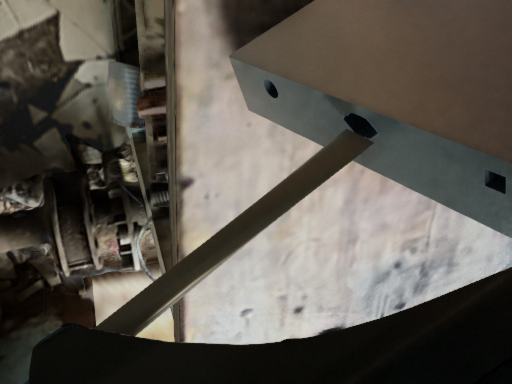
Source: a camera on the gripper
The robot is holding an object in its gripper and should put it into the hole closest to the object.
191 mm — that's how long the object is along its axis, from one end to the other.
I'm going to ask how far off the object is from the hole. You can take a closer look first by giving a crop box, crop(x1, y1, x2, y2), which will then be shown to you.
crop(210, 50, 390, 230)
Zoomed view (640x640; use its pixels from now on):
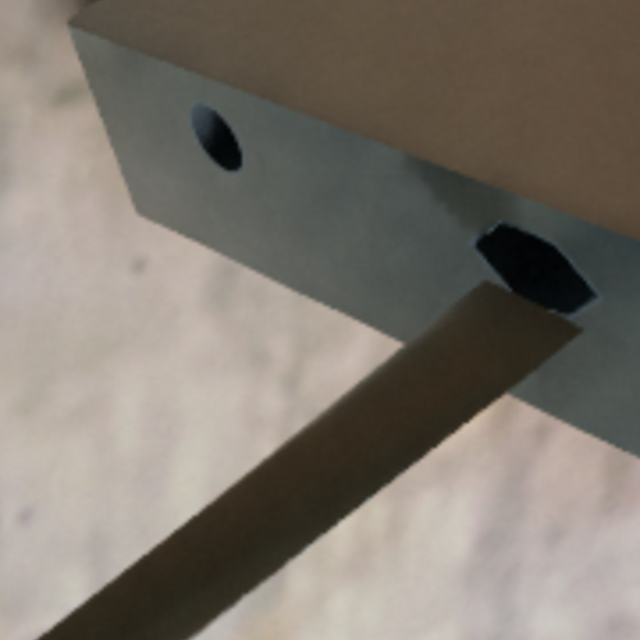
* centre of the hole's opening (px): (533, 269)
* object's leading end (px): (533, 304)
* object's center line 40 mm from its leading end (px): (196, 574)
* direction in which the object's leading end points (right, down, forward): [0.77, -0.60, 0.22]
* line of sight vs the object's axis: 64°
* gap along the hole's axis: 2.3 mm
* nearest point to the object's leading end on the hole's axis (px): (515, 283)
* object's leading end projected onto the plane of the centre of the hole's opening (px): (550, 290)
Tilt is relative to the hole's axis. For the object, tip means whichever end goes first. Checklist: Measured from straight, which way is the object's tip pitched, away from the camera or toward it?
The tip is pitched 5° toward the camera.
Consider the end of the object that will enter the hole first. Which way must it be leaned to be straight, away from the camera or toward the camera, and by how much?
Away from the camera, 5°
